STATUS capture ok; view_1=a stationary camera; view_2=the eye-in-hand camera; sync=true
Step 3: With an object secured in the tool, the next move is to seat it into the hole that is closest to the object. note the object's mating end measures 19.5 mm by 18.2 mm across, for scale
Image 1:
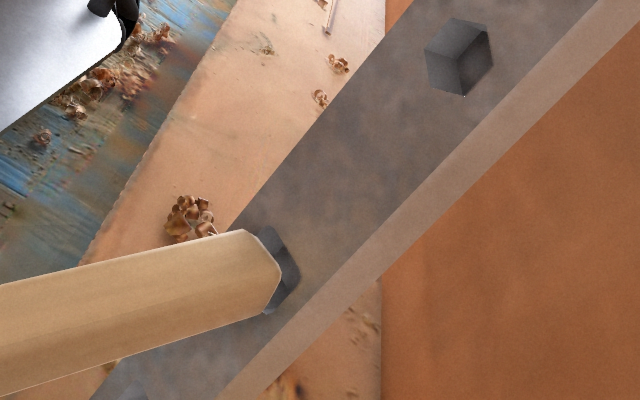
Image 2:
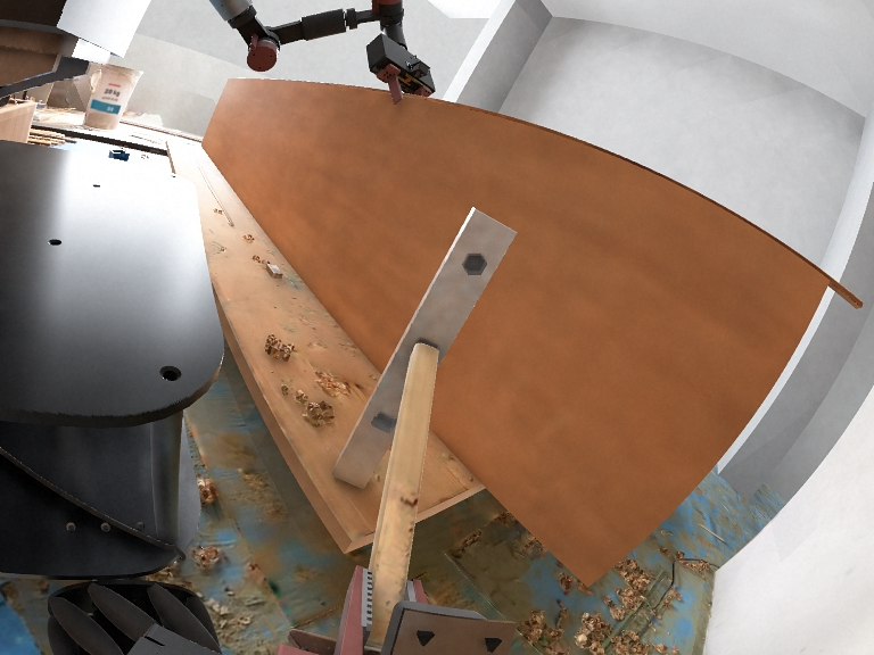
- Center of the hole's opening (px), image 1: (267, 269)
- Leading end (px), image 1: (258, 269)
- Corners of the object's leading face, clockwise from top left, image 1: (251, 226), (287, 272), (265, 312), (232, 266)
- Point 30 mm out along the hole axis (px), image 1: (183, 276)
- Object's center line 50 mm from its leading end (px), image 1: (89, 316)
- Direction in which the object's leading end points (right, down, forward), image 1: [0.72, -0.15, 0.68]
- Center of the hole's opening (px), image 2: (425, 350)
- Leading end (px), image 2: (424, 352)
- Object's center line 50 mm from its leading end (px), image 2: (417, 395)
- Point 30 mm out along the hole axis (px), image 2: (423, 367)
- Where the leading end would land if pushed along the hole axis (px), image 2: (424, 350)
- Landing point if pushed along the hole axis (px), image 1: (267, 268)

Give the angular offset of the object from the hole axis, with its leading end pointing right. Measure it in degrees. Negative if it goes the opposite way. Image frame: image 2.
+2

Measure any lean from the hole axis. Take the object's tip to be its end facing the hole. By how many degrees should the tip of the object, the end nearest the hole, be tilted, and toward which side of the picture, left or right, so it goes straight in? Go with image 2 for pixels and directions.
2° to the left

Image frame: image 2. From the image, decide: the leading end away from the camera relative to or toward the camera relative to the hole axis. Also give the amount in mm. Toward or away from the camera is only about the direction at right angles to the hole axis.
0 mm

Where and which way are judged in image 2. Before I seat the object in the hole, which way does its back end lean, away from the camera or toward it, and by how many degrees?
Away from the camera, by 12 degrees.

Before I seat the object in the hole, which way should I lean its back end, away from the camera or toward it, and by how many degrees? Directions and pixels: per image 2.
Toward the camera, by 12 degrees.

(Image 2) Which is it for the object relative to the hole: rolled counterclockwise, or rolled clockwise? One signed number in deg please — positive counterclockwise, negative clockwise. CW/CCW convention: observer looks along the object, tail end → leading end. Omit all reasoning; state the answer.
+6

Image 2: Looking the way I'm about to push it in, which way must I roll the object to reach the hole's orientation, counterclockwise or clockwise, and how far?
Clockwise, 6°.
